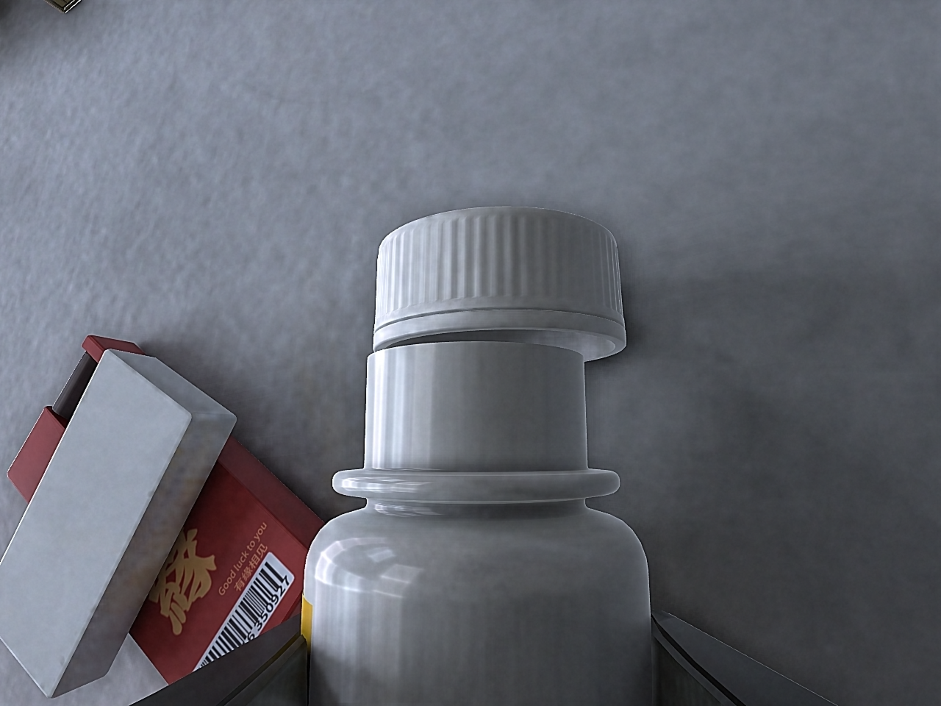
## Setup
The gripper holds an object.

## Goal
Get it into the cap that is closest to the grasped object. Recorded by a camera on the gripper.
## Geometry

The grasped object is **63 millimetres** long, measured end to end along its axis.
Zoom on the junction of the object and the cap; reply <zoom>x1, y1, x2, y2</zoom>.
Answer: <zoom>220, 126, 800, 706</zoom>
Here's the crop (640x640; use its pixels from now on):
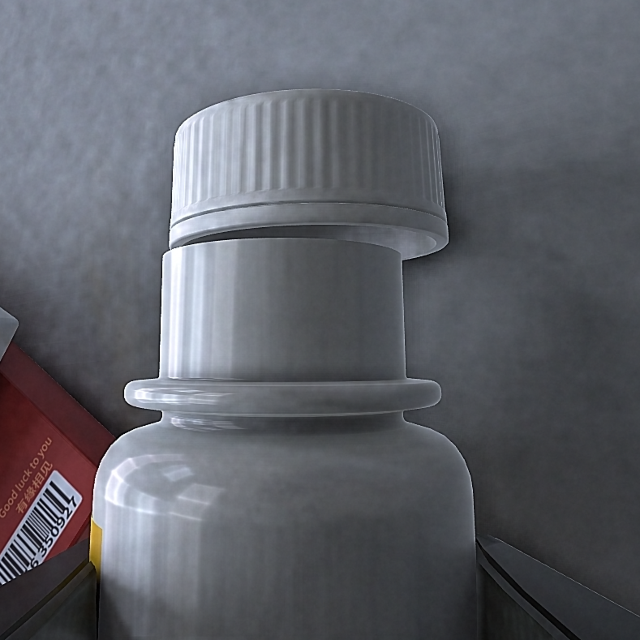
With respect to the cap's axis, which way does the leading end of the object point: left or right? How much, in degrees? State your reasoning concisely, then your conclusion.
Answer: Leading end at (282, 259)
30 mm back along its center line: (282, 563)
If it were straight, that would be at (286, 562)
The difference has a component of 3.3 px left
At about 10.23 px/mm, that's 3.3 / 10.23 = 0.3 mm
Its rear end leans asin(0.3 / 30) = 1° that way, so its leading end points right
Answer: 1° right
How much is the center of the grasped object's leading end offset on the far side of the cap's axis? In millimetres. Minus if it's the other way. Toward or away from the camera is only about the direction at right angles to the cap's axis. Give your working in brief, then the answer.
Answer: Leading end at (282, 259), cap at (307, 250)
Gap along the axis ≈ 2.4 mm
Pushed straight in, it lands at (281, 237)
Its miss has a component of 12.9 px closer to the camera
Scale that way ≈ 1.54 px/mm
Offset = 12.9 / 1.54 = 8.4 mm
Answer: -8.4
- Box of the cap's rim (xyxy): [181, 224, 436, 267]
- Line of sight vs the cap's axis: 81°
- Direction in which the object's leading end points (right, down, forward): [0.00, -0.99, 0.17]
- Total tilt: 1°
